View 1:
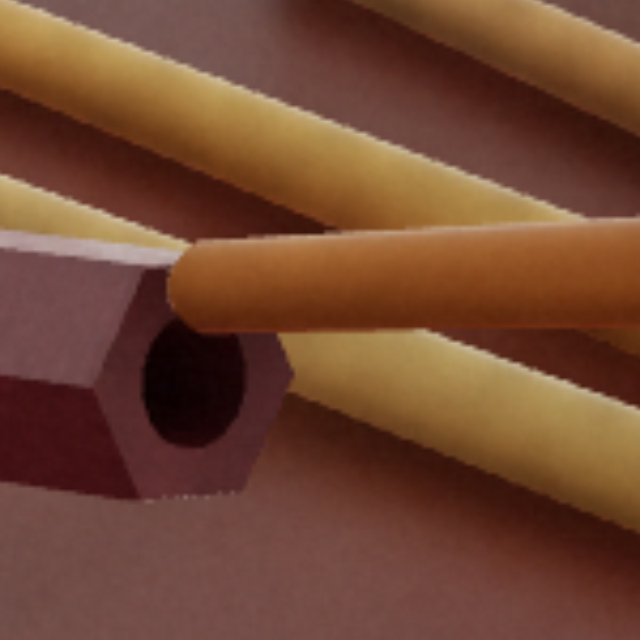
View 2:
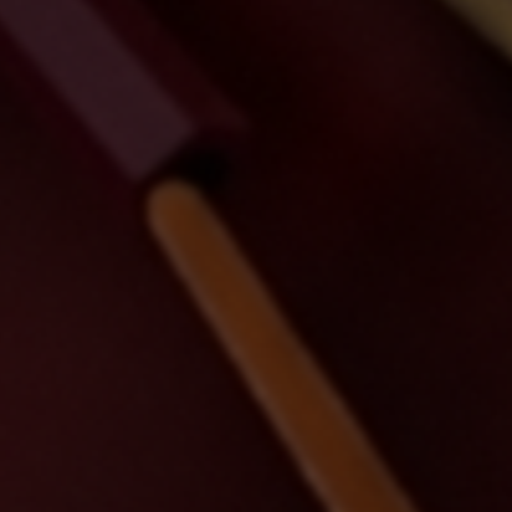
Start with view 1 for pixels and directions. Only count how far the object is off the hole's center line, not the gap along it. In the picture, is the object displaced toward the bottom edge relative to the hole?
No
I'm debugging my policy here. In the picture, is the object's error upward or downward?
Upward
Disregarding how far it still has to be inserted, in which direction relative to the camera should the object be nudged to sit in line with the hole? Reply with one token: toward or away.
away
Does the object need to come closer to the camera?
No.
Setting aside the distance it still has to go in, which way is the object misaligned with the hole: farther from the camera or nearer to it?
Nearer
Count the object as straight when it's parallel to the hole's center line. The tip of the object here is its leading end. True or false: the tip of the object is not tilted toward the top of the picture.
True
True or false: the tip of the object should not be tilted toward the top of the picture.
False
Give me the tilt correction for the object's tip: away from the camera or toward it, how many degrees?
Toward the camera, 6°
